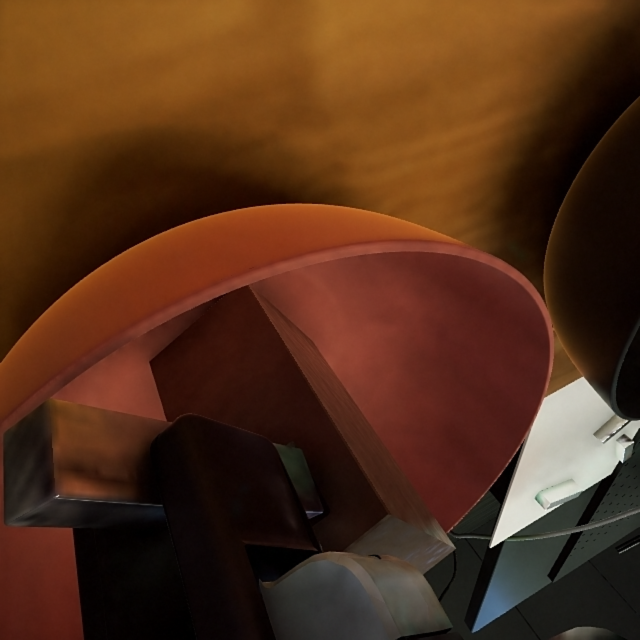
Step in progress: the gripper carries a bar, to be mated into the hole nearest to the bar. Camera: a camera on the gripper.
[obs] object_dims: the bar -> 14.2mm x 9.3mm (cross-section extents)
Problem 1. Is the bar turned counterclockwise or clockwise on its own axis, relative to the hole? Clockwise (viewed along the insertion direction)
Clockwise
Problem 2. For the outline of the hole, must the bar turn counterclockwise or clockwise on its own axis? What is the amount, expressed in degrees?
Counterclockwise, 12 deg
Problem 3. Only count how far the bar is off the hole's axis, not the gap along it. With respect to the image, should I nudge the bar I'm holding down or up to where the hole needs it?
down
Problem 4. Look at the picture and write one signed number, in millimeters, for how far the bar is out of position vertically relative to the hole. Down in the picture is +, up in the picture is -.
-2.0 mm
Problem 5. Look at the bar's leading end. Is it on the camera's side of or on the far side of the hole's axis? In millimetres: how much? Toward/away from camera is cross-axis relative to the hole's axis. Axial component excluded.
Camera's side, 4.6 mm
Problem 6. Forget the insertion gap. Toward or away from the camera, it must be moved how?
Away from the camera
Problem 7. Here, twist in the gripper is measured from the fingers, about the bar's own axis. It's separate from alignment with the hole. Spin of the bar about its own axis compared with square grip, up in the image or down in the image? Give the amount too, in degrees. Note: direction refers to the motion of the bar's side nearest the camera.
Down, 10 deg
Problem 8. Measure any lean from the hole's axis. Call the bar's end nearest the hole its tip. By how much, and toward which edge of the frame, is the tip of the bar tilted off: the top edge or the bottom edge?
10° toward the top edge
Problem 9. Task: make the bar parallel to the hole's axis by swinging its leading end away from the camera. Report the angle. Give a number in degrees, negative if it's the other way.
-3
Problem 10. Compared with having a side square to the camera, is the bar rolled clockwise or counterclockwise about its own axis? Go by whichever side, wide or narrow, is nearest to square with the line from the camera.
Counterclockwise
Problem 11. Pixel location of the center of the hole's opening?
(285, 494)
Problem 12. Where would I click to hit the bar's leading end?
(296, 488)
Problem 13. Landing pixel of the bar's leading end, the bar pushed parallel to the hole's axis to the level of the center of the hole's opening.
(305, 492)
